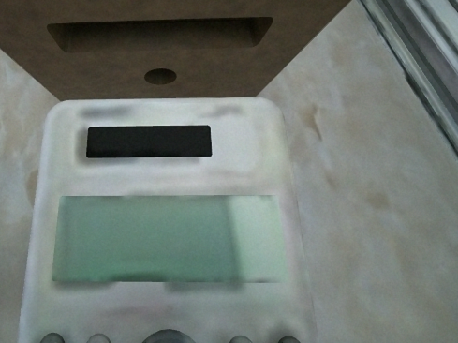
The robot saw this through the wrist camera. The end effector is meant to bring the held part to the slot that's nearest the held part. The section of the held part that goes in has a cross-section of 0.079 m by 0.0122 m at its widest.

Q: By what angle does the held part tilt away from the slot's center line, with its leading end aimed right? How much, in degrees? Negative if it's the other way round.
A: 1

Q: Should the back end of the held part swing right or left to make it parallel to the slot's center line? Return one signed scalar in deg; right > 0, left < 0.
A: 1

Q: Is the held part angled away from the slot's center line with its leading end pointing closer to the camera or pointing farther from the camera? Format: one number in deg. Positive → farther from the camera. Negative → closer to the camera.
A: -5

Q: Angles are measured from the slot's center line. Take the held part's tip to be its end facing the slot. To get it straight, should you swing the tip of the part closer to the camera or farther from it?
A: farther

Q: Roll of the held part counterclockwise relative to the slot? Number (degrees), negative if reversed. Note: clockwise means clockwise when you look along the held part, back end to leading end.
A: 1
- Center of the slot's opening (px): (159, 36)
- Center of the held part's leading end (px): (162, 102)
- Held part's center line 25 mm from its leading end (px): (163, 174)
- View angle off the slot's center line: 50°
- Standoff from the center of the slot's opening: 28 mm
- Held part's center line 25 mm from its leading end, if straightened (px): (165, 174)
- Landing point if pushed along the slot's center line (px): (160, 36)
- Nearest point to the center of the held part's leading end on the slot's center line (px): (162, 101)
